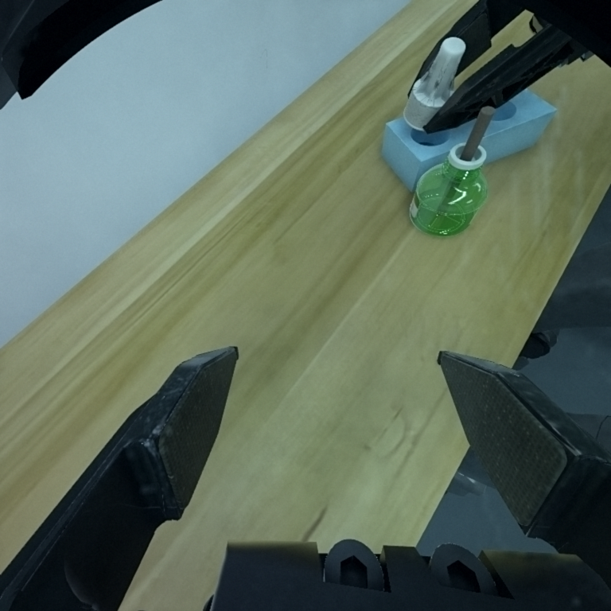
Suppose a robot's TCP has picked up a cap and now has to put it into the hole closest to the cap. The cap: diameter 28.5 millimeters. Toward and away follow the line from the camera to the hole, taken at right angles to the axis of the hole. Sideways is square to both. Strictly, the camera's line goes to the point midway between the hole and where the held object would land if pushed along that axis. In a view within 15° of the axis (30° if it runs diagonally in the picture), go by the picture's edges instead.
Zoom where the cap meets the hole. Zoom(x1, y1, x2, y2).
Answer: zoom(300, 0, 500, 200)
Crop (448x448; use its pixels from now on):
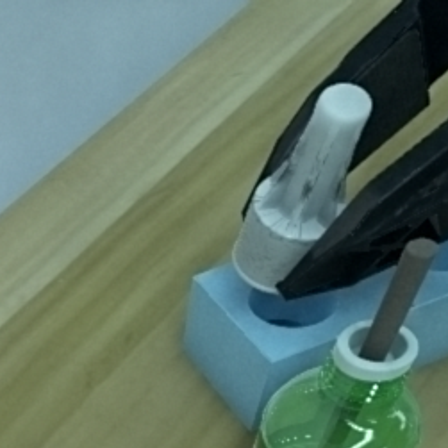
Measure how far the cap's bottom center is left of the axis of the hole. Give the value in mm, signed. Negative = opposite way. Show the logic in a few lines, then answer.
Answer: Bottom at (276, 260), hole at (292, 299)
Gap along the axis ≈ 13.8 mm
Pushed straight in, it lands at (265, 302)
Its miss has a component of 26.2 px left
Scale that way ≈ 3.05 px/mm
Offset = 26.2 / 3.05 = 8.6 mm
Answer: +8.6
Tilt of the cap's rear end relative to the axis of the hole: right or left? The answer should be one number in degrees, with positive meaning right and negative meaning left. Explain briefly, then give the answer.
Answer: Bottom at (276, 260)
30 mm back along its center line: (322, 155)
If it were straight, that would be at (306, 145)
The difference has a component of 18.3 px right
At about 3.82 px/mm, that's 18.3 / 3.82 = 4.8 mm
Its rear end leans asin(4.8 / 30) = 9° that way, so its bottom points left
Answer: +9
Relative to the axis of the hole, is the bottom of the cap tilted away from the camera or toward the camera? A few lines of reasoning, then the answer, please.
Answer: If it were straight, the cap would be seen about 60° from end-on
It's seen about 54° from end-on
Its rear end leans 60 - 54 = 6° toward the camera, so its bottom points away from the camera
Answer: away
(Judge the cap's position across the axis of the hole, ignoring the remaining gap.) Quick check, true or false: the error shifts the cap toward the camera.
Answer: True
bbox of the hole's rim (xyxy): [247, 272, 338, 327]
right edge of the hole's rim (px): (338, 304)
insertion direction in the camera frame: [0.12, 0.42, 0.90]
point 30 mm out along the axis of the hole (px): (323, 198)
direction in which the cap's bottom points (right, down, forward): [0.00, 0.27, 0.96]
